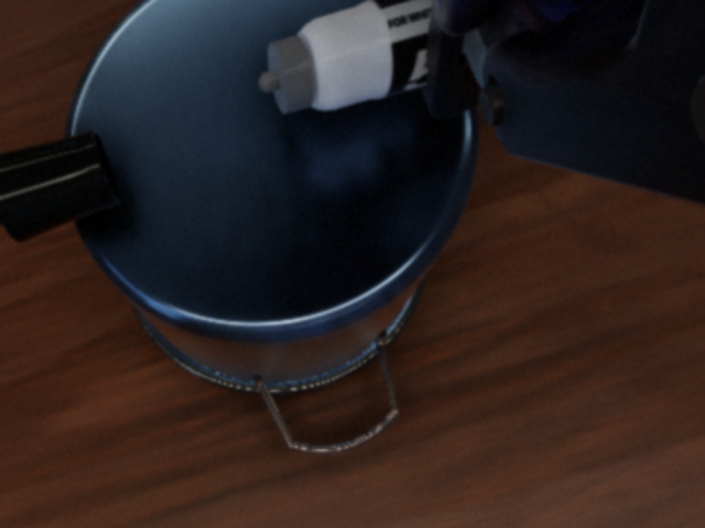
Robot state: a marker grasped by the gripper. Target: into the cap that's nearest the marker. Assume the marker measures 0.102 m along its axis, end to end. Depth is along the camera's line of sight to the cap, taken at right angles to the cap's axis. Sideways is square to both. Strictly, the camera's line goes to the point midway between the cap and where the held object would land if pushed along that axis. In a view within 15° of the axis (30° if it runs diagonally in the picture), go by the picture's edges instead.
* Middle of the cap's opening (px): [106, 166]
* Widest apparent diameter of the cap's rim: 72 px
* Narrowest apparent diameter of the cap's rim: 8 px
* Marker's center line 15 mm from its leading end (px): [334, 62]
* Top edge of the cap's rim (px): [94, 132]
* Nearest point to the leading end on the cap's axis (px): [263, 114]
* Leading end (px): [258, 84]
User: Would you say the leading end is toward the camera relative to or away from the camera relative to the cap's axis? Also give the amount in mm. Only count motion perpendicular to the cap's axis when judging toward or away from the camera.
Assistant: Unclear from this view: probably between 6.0 mm toward and 6.0 mm away. I'd look again from closer, or from another side.
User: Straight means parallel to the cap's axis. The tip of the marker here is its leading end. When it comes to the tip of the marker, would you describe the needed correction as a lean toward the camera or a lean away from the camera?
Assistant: Away
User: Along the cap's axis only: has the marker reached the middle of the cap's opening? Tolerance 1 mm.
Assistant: No
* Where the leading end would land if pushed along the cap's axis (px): [94, 140]
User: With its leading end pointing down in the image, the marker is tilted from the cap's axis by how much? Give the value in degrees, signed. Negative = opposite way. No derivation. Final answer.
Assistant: -2.1
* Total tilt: 5.0 degrees
